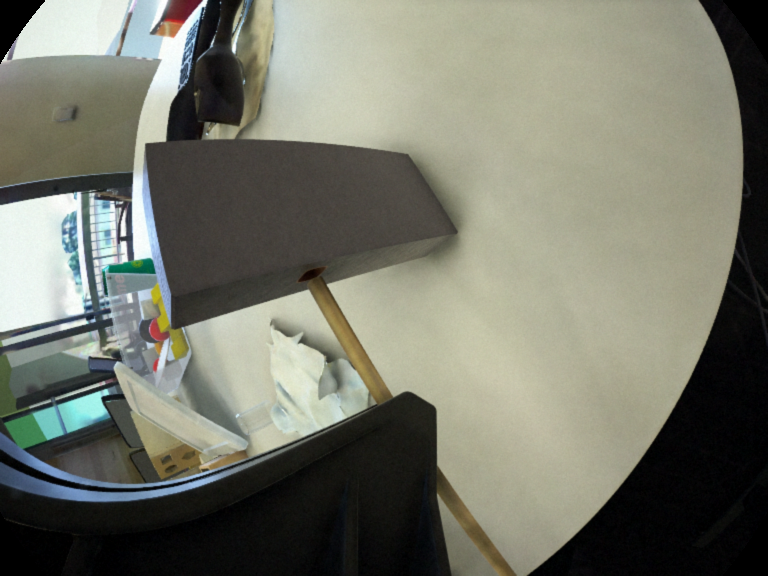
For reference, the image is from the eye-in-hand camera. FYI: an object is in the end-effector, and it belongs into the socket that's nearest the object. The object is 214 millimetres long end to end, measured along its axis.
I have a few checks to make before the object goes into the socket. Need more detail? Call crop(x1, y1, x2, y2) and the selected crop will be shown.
crop(270, 250, 370, 350)
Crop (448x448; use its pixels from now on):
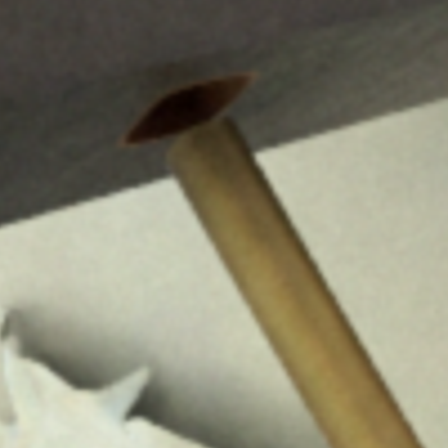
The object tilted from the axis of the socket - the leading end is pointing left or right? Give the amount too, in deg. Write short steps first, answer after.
Leading end at [197, 136]
10 mm back along its center line: [273, 270]
If it were straight, that would be at [264, 275]
The difference has a component of 9.9 px right
At about 15.97 px/mm, that's 9.9 / 15.97 = 0.6 mm
Its tail end leans asin(0.6 / 10) = 3° that way, so its leading end points left
Answer: Left, 3 deg
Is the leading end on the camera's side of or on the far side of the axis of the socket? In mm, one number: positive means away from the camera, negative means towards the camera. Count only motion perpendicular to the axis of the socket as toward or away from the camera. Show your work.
Leading end at [197, 136], socket at [187, 109]
Gap along the axis ≈ 0.7 mm
Pushed straight in, it lands at [192, 126]
Its miss has a component of 17.3 px away from the camera
Scale that way ≈ 4.52 px/mm
Offset = 17.3 / 4.52 = 3.8 mm
Answer: 3.8
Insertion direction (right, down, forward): [-0.46, -0.87, 0.15]
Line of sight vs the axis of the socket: 73 deg
